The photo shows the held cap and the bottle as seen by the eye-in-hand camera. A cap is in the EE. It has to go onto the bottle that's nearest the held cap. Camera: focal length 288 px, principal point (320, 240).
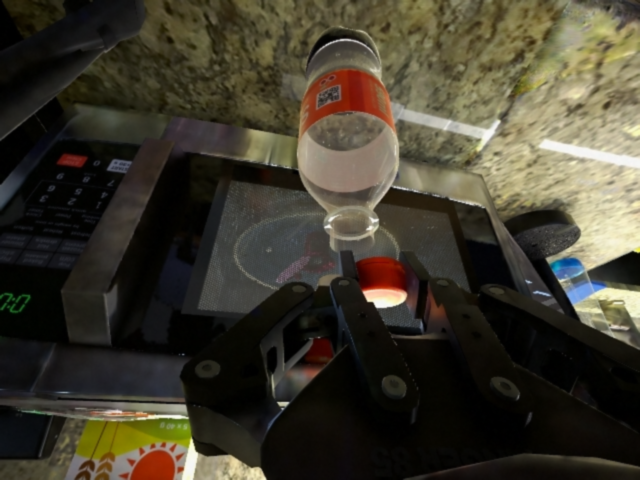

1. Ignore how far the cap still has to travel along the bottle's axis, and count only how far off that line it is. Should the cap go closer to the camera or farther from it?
Closer
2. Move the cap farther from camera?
No
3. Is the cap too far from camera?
Yes
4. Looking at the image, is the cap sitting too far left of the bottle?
No
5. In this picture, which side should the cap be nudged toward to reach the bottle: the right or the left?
It should be nudged toward the left.
